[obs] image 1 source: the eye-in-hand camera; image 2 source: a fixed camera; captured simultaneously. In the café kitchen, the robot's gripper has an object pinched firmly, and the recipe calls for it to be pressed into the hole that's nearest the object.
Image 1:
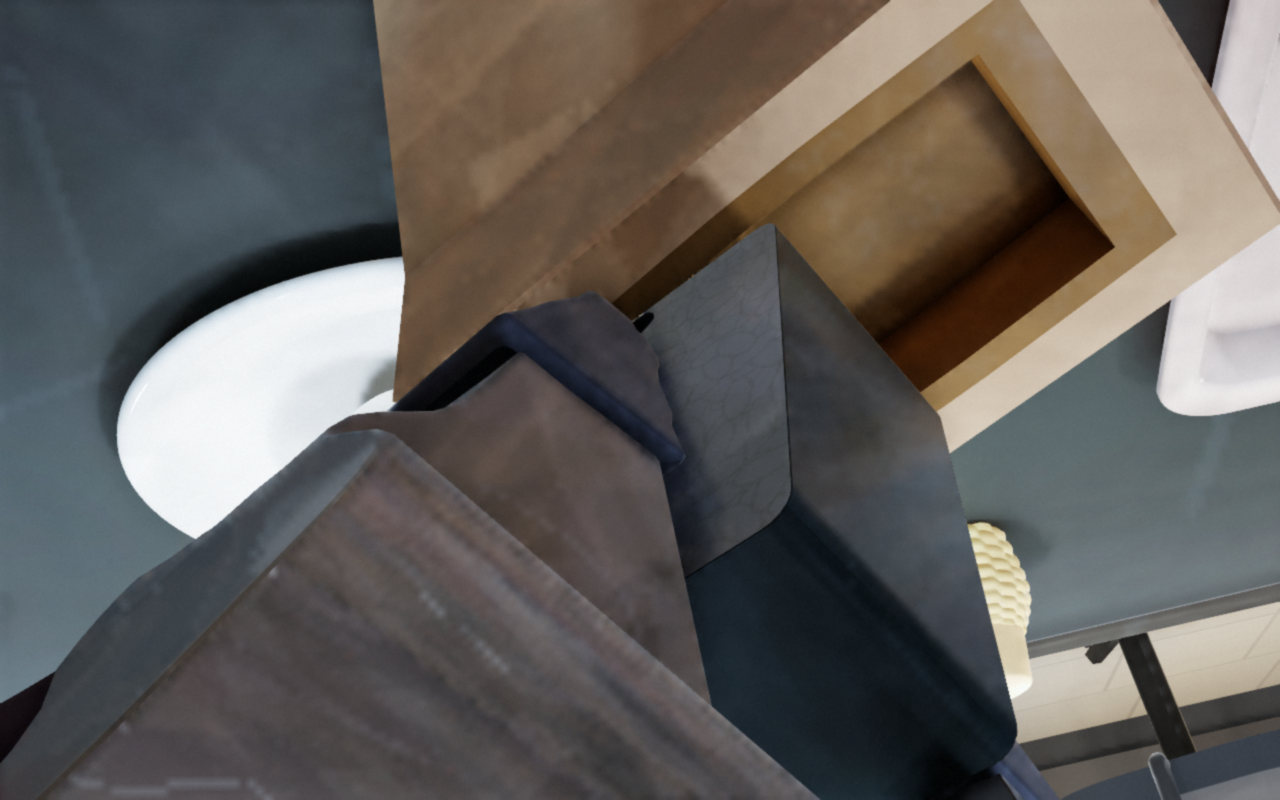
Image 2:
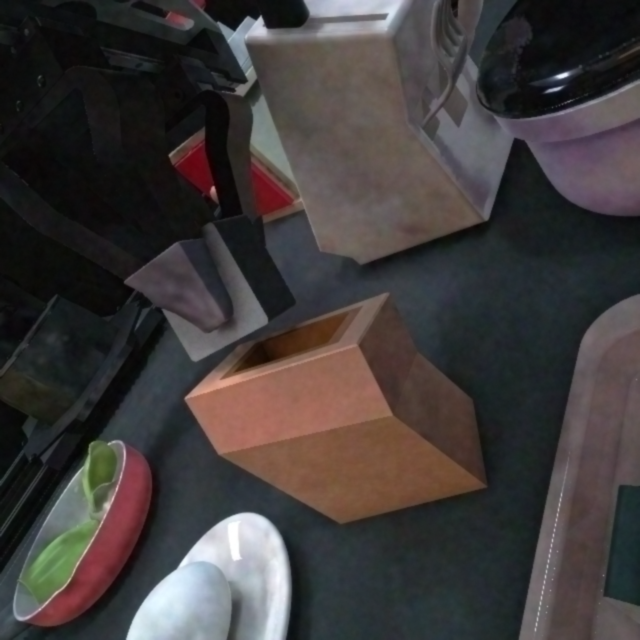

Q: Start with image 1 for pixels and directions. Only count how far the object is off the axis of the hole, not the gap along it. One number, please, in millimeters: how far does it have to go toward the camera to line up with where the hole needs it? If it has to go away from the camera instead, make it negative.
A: +2.2 mm
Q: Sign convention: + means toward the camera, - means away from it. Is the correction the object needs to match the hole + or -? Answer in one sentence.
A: The correction is +.
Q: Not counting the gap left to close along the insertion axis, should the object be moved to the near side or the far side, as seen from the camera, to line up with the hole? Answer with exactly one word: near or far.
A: near
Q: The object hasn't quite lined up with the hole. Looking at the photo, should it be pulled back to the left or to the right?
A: It should be pulled back to the right.
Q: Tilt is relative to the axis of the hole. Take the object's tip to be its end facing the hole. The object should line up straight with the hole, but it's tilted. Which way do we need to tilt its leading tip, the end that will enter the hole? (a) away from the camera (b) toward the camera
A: b
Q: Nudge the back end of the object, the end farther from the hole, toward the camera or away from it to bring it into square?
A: Away from it
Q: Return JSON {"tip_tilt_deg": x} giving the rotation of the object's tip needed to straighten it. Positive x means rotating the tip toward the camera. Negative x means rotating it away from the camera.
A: {"tip_tilt_deg": 4}
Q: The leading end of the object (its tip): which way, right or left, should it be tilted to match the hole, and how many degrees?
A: Left, 9°
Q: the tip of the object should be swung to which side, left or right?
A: left
